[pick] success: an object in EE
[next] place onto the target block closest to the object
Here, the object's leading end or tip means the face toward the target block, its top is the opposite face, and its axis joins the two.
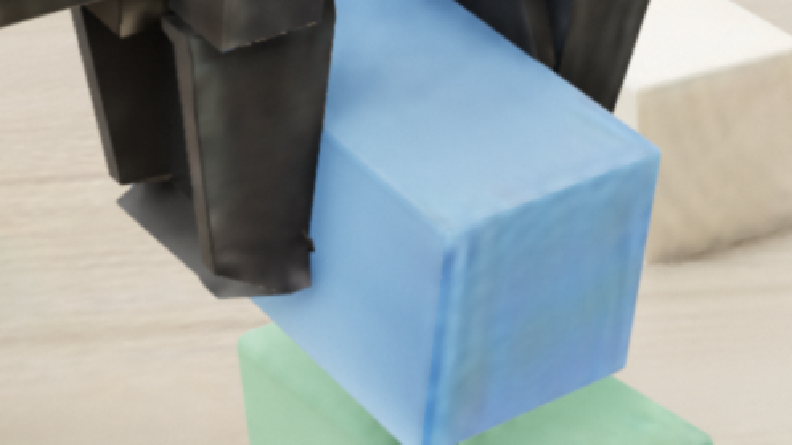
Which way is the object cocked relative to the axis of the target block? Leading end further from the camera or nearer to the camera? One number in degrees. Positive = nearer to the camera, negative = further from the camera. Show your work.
If it were straight, the object would be seen about 64° from end-on
It's seen about 53° from end-on
Its top leans 64 - 53 = 11° nearer to the camera, so its leading end points further from the camera
Final answer: -11
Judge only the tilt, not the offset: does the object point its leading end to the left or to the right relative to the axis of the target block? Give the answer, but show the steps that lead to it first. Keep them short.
Leading end at [363, 269]
20 mm back along its center line: [377, 119]
If it were straight, that would be at [345, 103]
The difference has a component of 31.1 px to the right
At about 9.34 px/mm, that's 31.1 / 9.34 = 3.3 mm
Its top leans asin(3.3 / 20) = 9° that way, so its leading end points to the left
Final answer: Left
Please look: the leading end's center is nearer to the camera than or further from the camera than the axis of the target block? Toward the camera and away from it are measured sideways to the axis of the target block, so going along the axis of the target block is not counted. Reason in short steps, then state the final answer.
Leading end at [363, 269], target block at [461, 381]
Gap along the axis ≈ 16.4 mm
Pushed straight on, it lands at [376, 399]
Its miss has a component of 8.9 px nearer to the camera
Scale that way ≈ 4.29 px/mm
Offset = 8.9 / 4.29 = 2.1 mm
Final answer: Nearer
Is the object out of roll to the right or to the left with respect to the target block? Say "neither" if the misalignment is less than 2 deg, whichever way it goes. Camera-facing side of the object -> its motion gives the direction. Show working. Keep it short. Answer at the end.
Across its leading end, its midline runs from [256, 310] to [463, 230]
Matched to the target block, that would run from [250, 303] to [469, 236]
So it's rolled about 5° to the right
Final answer: Right
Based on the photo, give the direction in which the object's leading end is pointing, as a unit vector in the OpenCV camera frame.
[-0.13, 0.86, 0.50]
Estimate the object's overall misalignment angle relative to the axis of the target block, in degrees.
15
